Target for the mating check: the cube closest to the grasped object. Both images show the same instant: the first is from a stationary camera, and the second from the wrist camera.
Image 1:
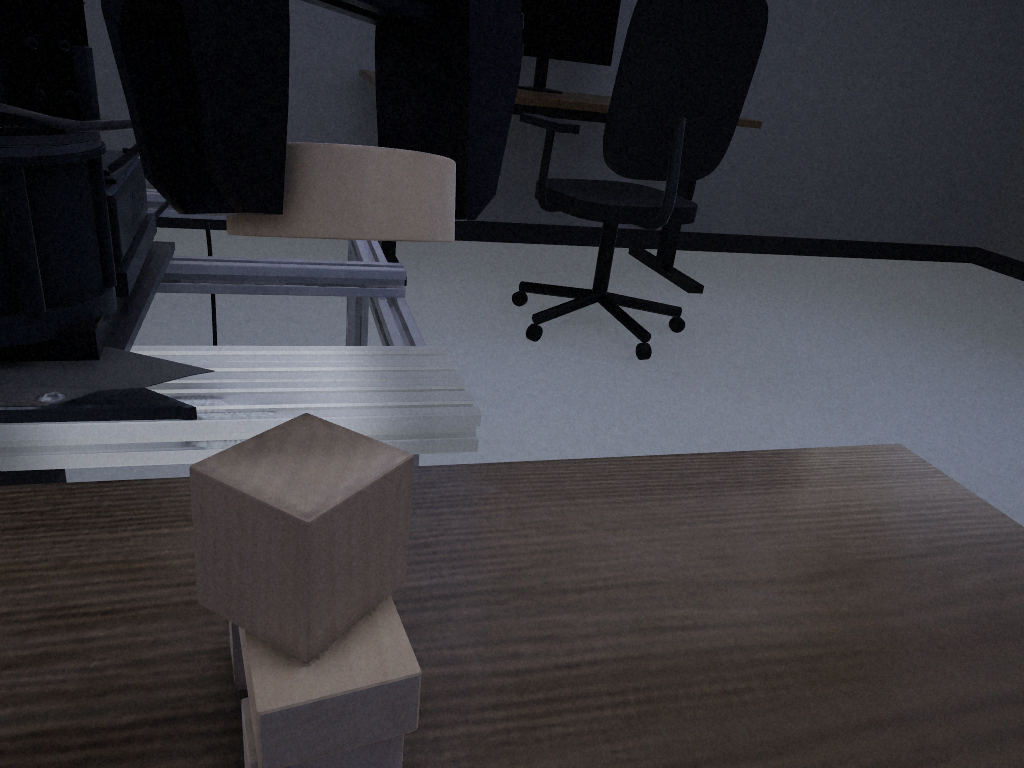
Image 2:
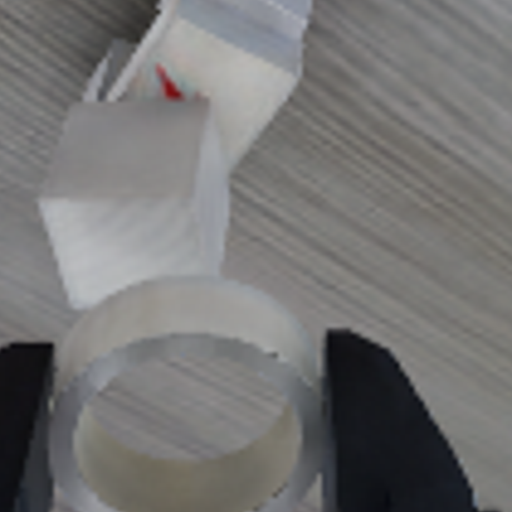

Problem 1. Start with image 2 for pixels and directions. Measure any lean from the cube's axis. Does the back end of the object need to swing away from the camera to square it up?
Yes

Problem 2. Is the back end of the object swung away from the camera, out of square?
No

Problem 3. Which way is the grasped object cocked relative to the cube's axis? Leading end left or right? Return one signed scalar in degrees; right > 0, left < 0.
-5

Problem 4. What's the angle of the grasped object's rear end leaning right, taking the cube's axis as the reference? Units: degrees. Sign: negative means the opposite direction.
5

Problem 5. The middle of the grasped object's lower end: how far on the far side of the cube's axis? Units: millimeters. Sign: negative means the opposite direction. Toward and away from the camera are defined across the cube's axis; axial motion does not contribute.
-12.7

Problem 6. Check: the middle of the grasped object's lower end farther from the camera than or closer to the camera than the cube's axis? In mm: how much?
12.7 mm closer
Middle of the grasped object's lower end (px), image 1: (344, 238)
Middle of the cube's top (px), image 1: (306, 458)
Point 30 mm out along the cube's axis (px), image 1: (307, 306)
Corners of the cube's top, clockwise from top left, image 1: (187, 463), (307, 409), (417, 454), (306, 522)
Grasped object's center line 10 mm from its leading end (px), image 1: (344, 184)
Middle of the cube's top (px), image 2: (129, 255)
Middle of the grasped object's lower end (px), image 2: (188, 381)
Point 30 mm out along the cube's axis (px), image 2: (98, 378)
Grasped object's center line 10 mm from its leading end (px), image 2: (188, 422)
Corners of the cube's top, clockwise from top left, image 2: (36, 202), (194, 196), (216, 306), (68, 311)
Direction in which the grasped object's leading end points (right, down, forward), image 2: [-0.09, -0.39, 0.91]
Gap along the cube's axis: 37.6 mm
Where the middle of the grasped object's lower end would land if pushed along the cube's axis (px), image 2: (215, 222)
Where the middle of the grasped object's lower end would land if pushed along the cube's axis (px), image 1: (340, 414)

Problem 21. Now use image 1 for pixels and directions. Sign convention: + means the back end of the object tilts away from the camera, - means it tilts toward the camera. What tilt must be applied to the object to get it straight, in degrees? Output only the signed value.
-13

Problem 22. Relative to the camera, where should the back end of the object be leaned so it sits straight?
Toward the camera

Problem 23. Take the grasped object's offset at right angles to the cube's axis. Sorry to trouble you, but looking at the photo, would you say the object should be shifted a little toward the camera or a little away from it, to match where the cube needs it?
toward

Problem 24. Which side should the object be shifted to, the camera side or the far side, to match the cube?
The camera side, 18.2 mm.
